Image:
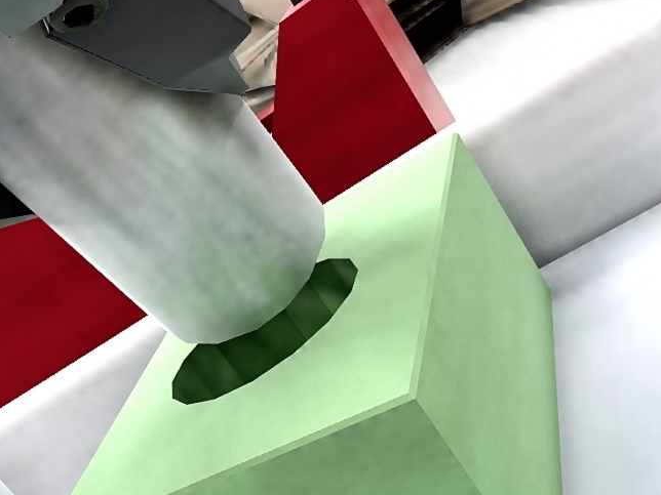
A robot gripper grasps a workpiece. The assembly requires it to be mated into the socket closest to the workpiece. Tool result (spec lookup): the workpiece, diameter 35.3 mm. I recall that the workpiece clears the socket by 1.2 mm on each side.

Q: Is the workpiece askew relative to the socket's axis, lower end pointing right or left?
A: right

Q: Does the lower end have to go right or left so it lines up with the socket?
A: left

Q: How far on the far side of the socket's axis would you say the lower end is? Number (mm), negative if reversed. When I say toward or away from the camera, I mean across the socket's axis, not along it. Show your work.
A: Lower end at (243, 266), socket at (261, 328)
Gap along the axis ≈ 7.4 mm
Pushed straight in, it lands at (266, 297)
Its miss has a component of 21.1 px farther from the camera
Scale that way ≈ 1.7 px/mm
Offset = 21.1 / 1.7 = 12.4 mm
Answer: +12.4

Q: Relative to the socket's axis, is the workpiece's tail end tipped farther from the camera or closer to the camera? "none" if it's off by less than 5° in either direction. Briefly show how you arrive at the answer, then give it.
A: If it were straight, the workpiece would be seen about 76° from end-on
It's seen about 51° from end-on
Its tail end leans 76 - 51 = 25° closer to the camera, so its lower end points farther from the camera
Answer: closer

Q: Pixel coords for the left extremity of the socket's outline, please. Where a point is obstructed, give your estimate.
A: (170, 394)

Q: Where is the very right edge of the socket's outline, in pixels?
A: (353, 260)

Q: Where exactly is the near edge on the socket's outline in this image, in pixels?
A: (283, 361)

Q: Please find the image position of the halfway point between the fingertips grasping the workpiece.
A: (147, 142)

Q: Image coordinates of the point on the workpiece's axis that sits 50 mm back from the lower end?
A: (56, 63)

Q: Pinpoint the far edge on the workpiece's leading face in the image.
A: (206, 223)

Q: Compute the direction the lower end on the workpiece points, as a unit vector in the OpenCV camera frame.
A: [0.54, 0.49, 0.69]

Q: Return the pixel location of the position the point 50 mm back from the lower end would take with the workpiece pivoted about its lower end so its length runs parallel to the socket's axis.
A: (65, 22)

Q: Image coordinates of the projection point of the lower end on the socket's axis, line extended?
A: (236, 294)
